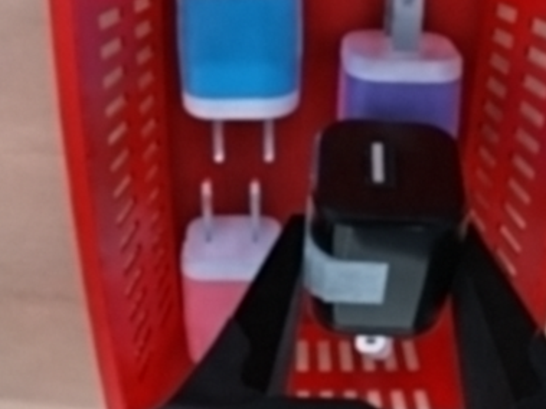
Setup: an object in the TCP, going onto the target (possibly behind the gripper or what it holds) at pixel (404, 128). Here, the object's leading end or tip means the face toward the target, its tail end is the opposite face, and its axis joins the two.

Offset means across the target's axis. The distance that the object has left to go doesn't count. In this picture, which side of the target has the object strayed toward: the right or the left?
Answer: It has strayed toward the left.
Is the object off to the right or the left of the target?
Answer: It's off to the left.
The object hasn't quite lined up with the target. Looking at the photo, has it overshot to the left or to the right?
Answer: It has overshot to the left.
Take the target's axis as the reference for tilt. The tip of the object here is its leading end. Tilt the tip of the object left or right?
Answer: Left
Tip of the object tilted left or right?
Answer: Right
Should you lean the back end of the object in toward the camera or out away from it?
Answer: toward
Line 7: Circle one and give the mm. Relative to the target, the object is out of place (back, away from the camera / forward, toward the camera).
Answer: Back, away from the camera, 8 mm
